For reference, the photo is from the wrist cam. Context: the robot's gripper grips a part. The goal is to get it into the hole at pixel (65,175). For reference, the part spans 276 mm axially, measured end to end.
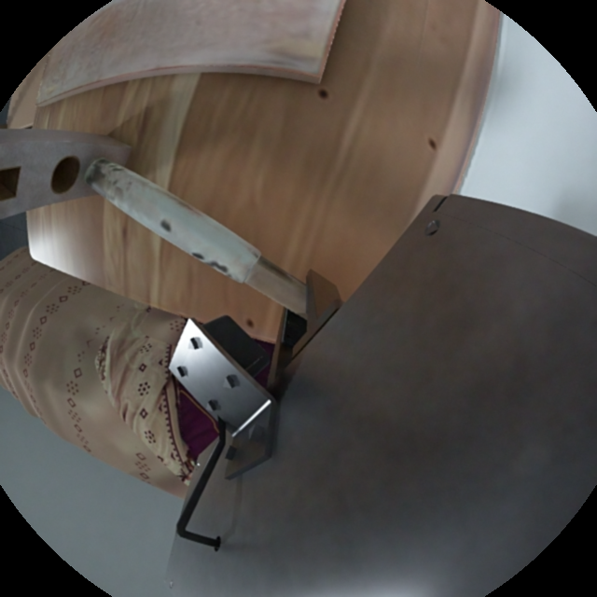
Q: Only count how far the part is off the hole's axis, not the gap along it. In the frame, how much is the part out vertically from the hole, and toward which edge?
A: 13.4 mm, toward the top edge
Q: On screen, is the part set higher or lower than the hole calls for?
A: higher
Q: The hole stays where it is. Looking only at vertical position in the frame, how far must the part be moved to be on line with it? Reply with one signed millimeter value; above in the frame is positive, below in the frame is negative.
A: -13.4 mm
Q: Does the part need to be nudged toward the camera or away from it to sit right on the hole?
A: Toward it
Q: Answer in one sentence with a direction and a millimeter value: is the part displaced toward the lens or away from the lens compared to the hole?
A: It is displaced 21.4 mm away from the lens.
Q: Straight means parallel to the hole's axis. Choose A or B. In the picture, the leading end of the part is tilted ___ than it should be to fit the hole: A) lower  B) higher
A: B
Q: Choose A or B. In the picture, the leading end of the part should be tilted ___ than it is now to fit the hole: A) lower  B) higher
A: A
